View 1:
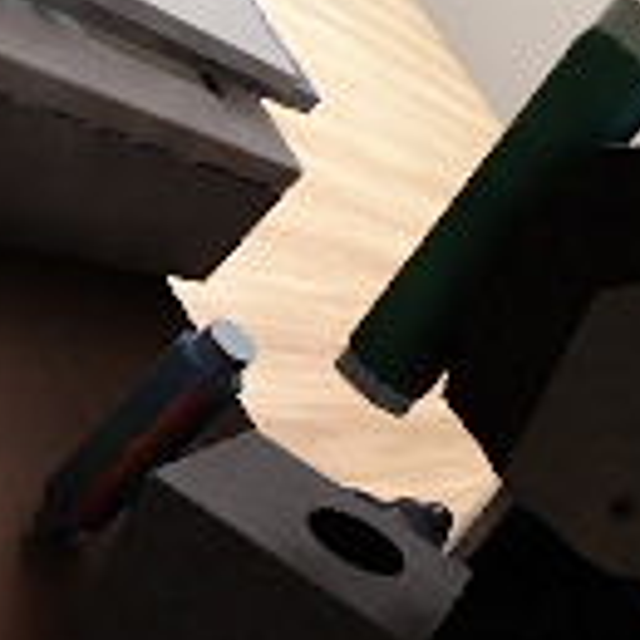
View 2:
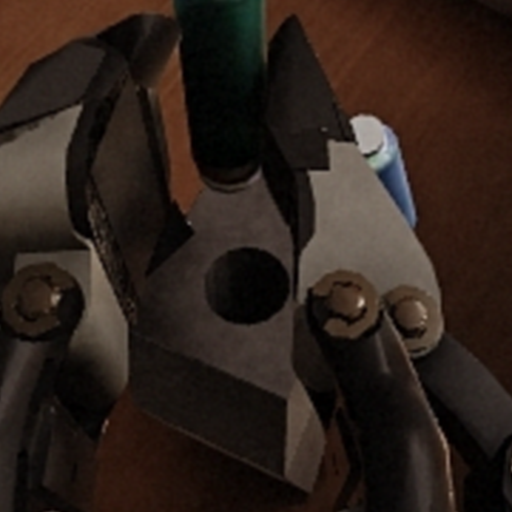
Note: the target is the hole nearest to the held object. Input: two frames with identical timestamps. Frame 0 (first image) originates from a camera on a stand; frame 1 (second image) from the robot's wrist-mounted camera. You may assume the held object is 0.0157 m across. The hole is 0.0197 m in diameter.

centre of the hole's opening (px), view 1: (357,541)
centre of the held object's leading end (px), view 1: (369,388)
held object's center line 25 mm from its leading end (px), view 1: (467,263)
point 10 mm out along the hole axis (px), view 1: (384,495)
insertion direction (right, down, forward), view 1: [-0.51, 0.80, 0.32]
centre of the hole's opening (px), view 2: (246,284)
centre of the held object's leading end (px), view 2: (229,164)
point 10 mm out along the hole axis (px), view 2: (245,259)
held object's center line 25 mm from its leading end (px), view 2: (225,96)
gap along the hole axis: 27.0 mm
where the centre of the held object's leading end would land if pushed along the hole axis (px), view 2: (233,237)
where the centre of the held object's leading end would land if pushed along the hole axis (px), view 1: (293,522)
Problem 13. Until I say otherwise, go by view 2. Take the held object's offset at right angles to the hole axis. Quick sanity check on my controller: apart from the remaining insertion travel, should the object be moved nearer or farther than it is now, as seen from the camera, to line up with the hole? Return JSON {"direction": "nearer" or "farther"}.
{"direction": "nearer"}
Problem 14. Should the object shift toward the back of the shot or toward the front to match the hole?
Toward the front
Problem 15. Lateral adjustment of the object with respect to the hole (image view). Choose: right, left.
Right
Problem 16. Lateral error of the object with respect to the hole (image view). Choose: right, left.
Left
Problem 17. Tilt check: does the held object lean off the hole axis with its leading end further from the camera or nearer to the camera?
further
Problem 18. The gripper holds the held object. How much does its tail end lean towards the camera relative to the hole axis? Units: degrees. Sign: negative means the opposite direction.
8
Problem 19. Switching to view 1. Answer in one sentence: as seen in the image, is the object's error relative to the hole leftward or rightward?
Its error is leftward.
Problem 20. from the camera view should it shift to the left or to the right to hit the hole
to the right
